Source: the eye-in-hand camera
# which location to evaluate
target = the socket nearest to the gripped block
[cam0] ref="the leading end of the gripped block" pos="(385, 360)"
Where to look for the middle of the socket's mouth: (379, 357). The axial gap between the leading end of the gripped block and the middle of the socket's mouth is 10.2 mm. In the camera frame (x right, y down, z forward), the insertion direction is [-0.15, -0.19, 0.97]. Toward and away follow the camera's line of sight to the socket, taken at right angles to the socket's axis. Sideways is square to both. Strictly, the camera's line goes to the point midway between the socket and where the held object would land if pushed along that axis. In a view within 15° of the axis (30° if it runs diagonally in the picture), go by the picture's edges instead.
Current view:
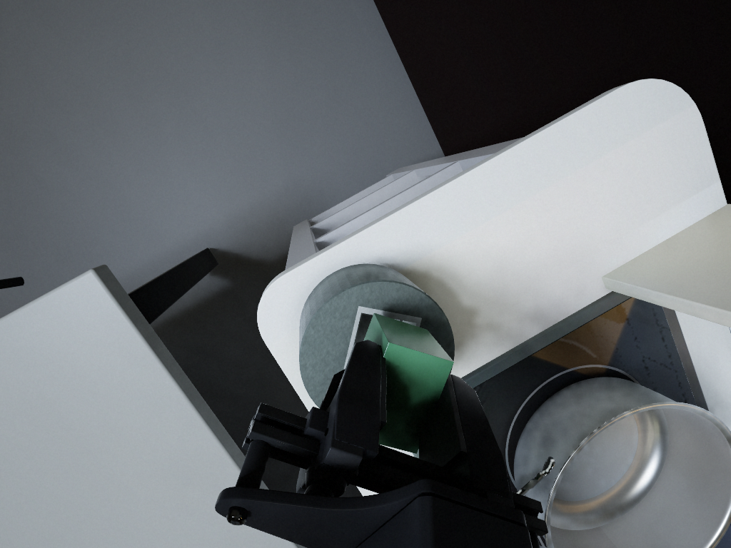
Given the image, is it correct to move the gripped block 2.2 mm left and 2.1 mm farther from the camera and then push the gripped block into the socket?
Not yet. Twist the gripped block 6° counterclockwise, as seen from its rear end. Then make that move, and slide it straight in.
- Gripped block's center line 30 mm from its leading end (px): (399, 391)
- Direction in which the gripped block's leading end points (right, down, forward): [-0.12, -0.20, 0.97]
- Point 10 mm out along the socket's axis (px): (383, 366)
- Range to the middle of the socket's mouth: 20.1 cm
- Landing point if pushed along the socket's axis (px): (381, 351)
